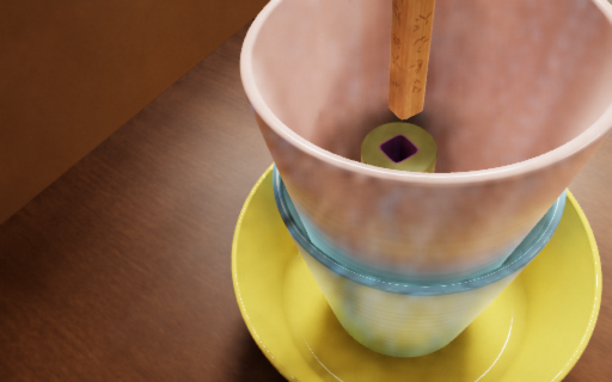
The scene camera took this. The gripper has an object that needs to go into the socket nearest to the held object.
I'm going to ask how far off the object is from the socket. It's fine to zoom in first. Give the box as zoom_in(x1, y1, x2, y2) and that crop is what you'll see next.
zoom_in(270, 0, 490, 220)
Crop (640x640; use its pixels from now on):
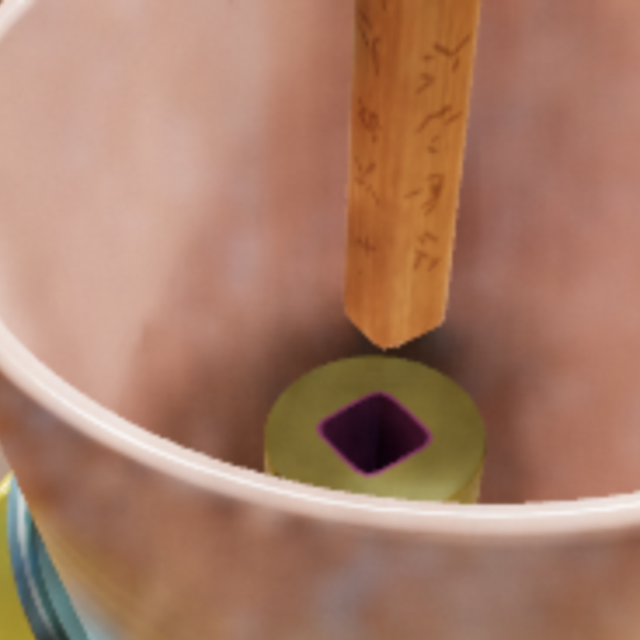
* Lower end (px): [392, 317]
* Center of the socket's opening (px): [373, 432]
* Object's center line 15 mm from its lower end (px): [403, 176]
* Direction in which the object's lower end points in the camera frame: [0.12, 0.60, 0.79]
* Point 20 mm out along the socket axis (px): [383, 283]

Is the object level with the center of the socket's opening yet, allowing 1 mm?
No
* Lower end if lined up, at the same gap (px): [383, 280]
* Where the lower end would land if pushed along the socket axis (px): [382, 468]
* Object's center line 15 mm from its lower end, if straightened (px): [403, 176]

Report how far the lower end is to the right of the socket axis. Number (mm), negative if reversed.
+1

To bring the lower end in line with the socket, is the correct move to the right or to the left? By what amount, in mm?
1 mm left

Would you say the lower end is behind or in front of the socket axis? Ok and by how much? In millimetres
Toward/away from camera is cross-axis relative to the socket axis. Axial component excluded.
5 mm in front

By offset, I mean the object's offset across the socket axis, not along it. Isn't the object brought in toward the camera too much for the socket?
Yes
